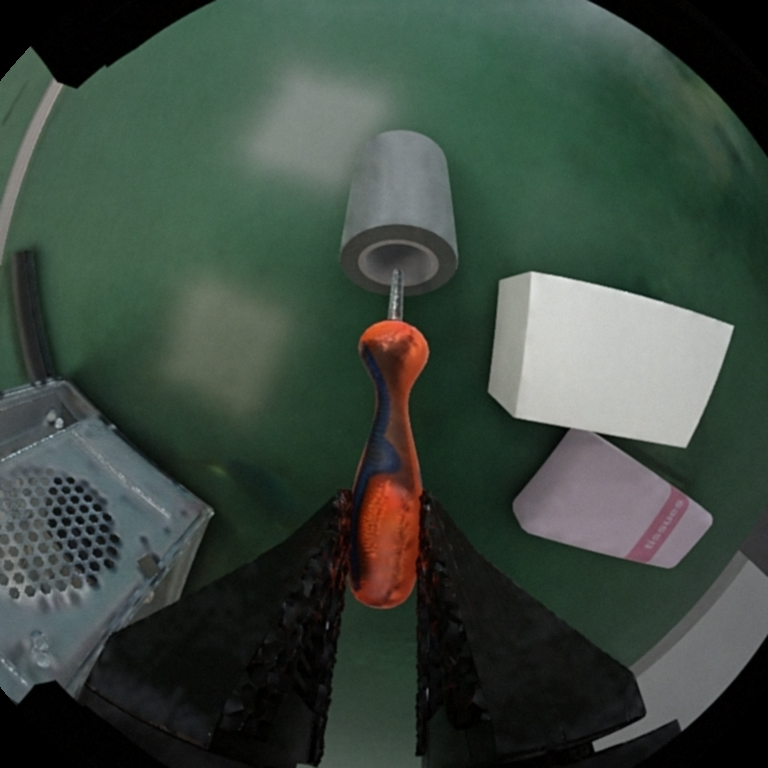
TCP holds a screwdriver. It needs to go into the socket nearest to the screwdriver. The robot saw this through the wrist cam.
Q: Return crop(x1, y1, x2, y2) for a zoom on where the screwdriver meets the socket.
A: crop(190, 200, 510, 520)
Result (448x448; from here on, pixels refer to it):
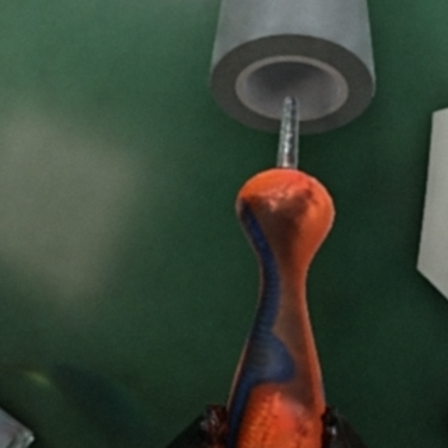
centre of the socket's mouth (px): (291, 90)
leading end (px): (291, 99)
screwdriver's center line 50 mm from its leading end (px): (279, 333)
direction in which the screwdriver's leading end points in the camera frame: [0.05, -1.00, 0.06]
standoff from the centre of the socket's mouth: 4 mm
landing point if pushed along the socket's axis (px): (292, 83)
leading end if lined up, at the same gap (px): (291, 105)
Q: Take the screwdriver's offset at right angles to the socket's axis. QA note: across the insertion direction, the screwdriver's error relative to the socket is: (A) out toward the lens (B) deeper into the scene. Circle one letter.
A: A
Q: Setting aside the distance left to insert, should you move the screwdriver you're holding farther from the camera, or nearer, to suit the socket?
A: Farther
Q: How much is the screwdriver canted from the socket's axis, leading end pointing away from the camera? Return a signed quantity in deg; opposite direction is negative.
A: -15.0
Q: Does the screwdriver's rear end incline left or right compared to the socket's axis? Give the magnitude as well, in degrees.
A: left, 0.7°
